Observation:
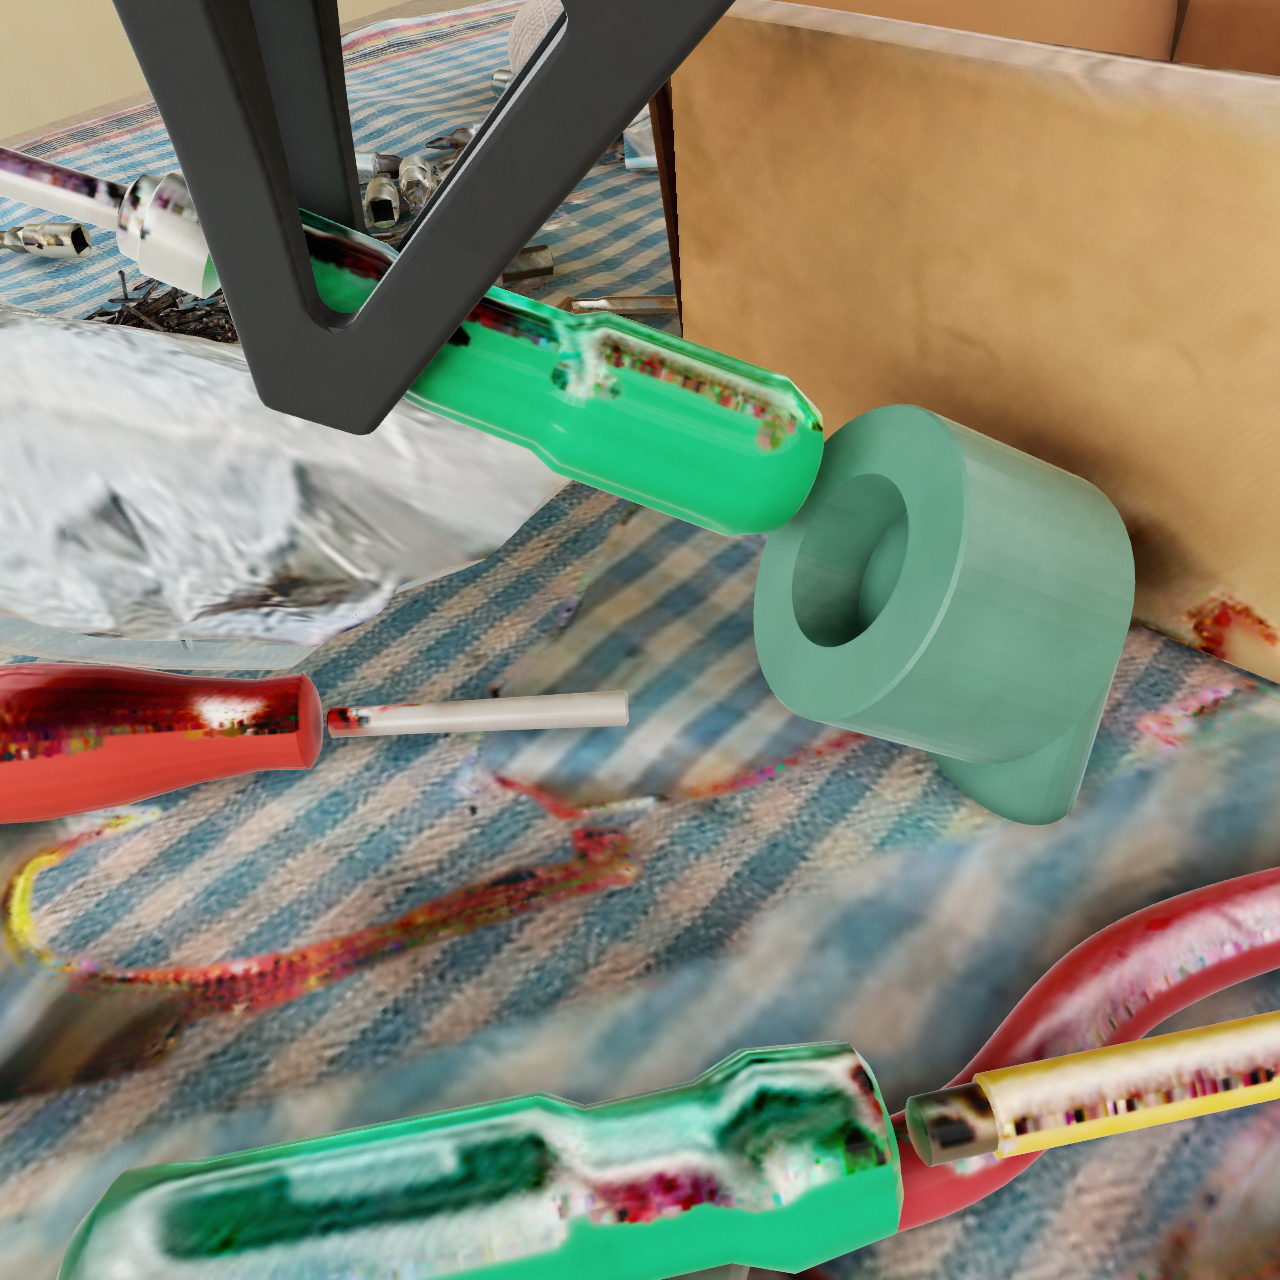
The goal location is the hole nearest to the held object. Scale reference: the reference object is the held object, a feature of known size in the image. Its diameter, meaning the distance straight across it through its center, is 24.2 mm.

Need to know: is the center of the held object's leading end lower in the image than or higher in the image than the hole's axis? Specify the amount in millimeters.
higher, 9.4 mm
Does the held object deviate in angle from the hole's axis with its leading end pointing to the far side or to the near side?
near side
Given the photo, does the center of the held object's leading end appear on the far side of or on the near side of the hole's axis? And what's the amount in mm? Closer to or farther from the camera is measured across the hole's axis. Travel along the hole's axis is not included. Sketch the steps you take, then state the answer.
Leading end at (801, 472), hole at (846, 560)
Gap along the axis ≈ 3.8 mm
Pushed straight in, it lands at (821, 480)
Its miss has a component of 52.1 px to the far side
Scale that way ≈ 3.88 px/mm
Offset = 52.1 / 3.88 = 13.4 mm
So: far side, 13.4 mm
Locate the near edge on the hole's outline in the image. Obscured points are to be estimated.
(897, 581)
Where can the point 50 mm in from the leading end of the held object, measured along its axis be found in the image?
(470, 356)
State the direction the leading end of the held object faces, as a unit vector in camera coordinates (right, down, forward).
[0.93, 0.28, 0.24]
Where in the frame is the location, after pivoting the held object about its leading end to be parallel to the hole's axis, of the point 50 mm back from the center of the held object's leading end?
(484, 350)
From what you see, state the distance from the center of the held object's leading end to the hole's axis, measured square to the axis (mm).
16.4 mm
